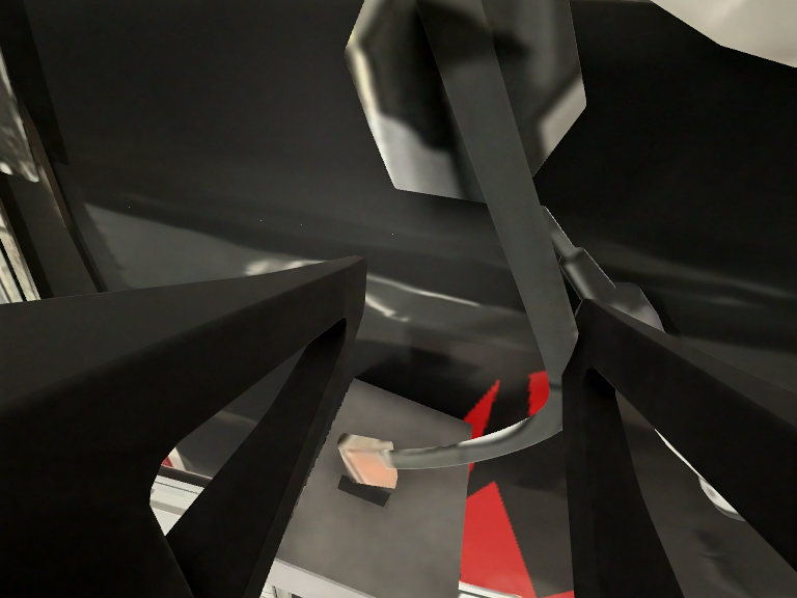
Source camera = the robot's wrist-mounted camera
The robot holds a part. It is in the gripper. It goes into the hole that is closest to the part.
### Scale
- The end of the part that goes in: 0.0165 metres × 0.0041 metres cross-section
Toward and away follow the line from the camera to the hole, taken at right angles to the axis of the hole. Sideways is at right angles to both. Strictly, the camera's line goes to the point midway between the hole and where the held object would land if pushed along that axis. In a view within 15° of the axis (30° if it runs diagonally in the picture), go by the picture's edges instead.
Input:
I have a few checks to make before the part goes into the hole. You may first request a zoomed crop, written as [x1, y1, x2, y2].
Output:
[250, 340, 470, 560]
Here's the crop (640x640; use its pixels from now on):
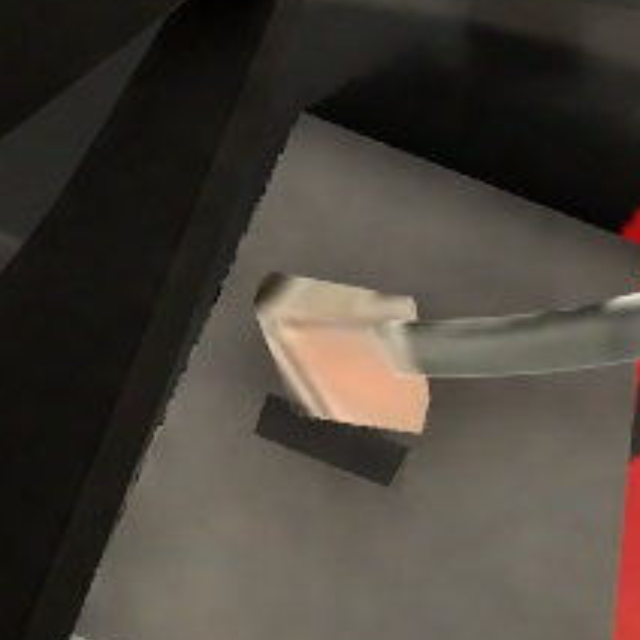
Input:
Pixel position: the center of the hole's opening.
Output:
(332, 441)
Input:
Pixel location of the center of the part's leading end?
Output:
(351, 410)
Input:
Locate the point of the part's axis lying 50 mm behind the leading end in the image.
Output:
(361, 82)
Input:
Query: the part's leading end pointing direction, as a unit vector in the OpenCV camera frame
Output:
[-0.06, 0.82, 0.57]
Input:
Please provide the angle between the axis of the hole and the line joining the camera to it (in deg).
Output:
29 degrees
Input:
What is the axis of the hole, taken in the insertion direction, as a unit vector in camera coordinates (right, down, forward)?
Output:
[-0.29, 0.76, 0.58]
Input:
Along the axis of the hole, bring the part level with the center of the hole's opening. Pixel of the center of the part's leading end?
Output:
(333, 445)
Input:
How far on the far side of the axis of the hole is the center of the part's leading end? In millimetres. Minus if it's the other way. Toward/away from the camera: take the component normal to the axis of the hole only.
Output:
-0.4
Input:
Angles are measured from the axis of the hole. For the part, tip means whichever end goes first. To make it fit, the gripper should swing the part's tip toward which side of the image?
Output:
Left
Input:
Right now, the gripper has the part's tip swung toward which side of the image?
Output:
Right
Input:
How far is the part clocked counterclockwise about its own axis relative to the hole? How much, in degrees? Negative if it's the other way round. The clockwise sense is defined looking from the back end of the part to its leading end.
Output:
1
